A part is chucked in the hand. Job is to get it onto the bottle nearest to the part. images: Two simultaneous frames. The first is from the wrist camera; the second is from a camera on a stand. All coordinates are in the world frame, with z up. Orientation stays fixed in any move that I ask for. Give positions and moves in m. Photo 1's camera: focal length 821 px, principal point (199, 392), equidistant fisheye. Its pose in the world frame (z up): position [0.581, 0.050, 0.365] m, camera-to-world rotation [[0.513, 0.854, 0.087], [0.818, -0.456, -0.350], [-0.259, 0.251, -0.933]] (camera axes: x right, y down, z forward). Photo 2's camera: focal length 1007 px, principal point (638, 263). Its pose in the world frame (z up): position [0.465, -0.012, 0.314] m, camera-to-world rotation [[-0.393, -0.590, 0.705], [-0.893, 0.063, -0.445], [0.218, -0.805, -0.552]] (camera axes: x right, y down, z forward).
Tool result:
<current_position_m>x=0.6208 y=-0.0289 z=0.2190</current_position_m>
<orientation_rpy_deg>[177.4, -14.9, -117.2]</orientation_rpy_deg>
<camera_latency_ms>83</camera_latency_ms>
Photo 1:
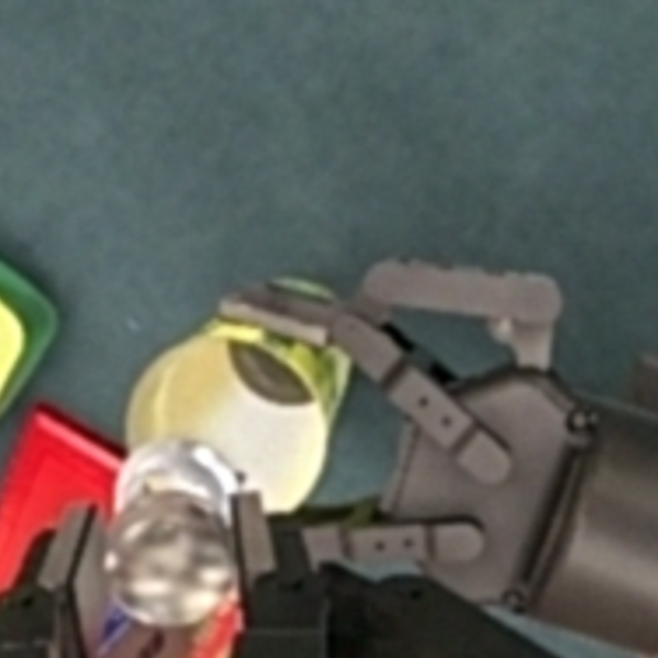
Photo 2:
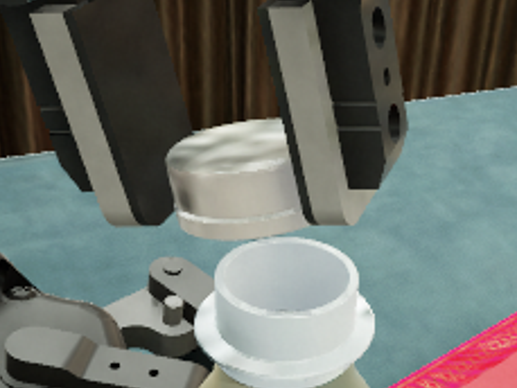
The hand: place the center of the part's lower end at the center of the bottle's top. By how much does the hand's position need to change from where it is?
x=-0.0031 y=-0.0039 z=-0.0126
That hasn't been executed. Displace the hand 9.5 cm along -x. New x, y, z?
x=0.5258 y=-0.0289 z=0.2190
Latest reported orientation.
[177.4, -14.9, -117.2]
